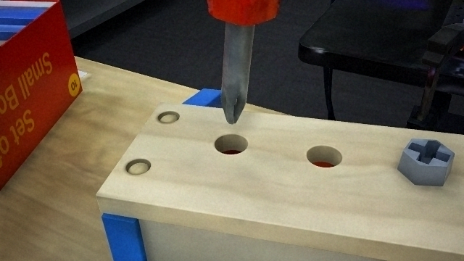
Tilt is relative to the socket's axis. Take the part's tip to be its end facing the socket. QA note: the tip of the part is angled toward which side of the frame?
Left
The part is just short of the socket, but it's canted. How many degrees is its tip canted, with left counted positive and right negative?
+5°
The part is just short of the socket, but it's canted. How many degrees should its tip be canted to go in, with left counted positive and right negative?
-5°
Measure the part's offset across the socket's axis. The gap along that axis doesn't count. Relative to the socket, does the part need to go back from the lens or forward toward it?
Back from the lens, 2.6 mm.
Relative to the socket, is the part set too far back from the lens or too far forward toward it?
Too far forward toward the lens, 2.6 mm.
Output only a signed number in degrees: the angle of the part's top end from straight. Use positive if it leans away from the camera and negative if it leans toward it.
-8
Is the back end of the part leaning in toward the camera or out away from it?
toward
